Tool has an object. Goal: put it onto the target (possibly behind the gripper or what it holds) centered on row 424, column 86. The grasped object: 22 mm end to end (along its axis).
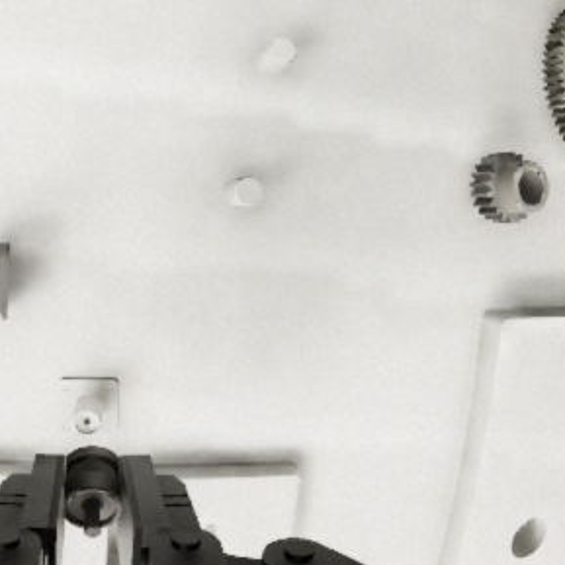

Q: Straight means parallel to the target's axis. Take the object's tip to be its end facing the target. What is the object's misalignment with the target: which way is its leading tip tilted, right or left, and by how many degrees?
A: Left, 2.6 degrees

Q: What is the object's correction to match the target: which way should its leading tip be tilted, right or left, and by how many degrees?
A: Right, 2.6 degrees

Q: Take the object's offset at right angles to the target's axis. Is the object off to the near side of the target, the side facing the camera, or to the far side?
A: far

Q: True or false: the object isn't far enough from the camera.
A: False

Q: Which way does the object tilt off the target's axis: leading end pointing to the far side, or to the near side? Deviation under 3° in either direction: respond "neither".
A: Near side

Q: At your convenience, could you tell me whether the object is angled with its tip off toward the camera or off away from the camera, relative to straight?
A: Toward

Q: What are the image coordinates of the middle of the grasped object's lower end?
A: (91, 468)

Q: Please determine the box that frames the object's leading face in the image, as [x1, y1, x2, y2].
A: [61, 444, 122, 490]

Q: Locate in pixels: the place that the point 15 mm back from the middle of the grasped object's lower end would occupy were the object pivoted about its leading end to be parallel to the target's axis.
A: (90, 495)
